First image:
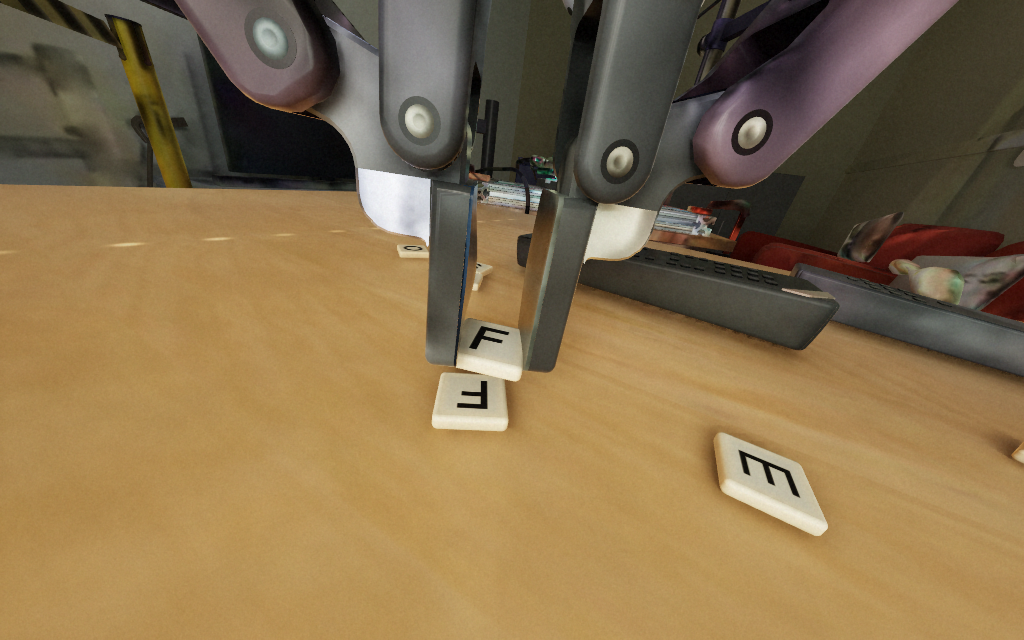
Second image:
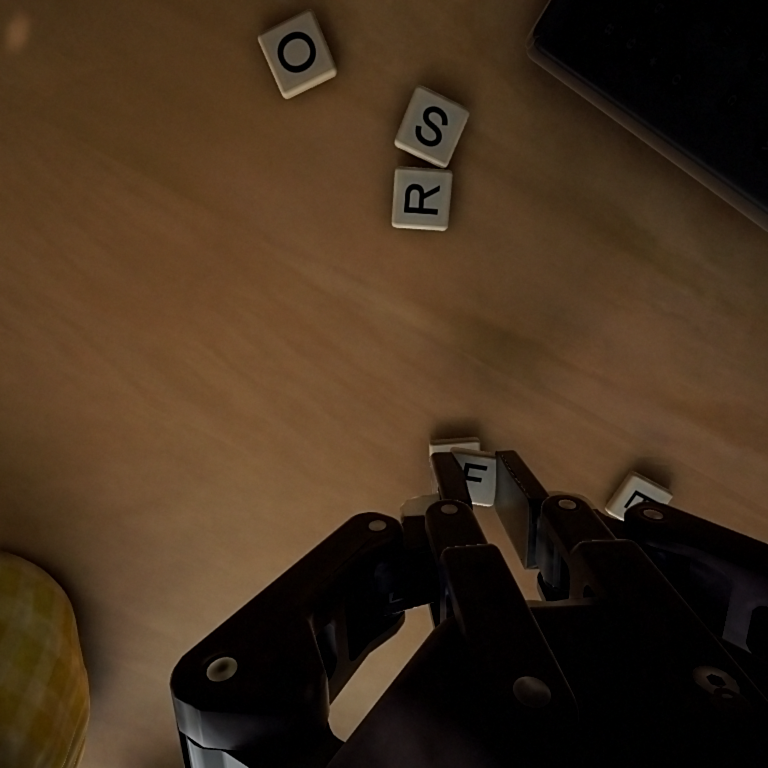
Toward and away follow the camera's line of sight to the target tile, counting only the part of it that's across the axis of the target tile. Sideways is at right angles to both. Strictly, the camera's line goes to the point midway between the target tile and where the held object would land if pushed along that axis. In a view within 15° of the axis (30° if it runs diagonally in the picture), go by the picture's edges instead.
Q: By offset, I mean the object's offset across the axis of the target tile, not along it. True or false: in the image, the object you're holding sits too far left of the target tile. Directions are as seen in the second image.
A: False

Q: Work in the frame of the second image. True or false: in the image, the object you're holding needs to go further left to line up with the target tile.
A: True

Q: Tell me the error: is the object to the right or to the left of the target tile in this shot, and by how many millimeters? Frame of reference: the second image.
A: To the right, 3.6 millimeters

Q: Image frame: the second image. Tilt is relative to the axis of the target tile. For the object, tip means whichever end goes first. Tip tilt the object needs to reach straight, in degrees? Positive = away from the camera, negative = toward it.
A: +2°

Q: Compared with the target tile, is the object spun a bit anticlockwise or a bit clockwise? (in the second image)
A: clockwise

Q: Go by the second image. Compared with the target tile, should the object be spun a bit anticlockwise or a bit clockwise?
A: anticlockwise

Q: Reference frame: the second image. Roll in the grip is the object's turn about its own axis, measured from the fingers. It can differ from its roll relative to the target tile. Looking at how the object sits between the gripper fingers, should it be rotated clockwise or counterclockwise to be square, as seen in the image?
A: Counterclockwise
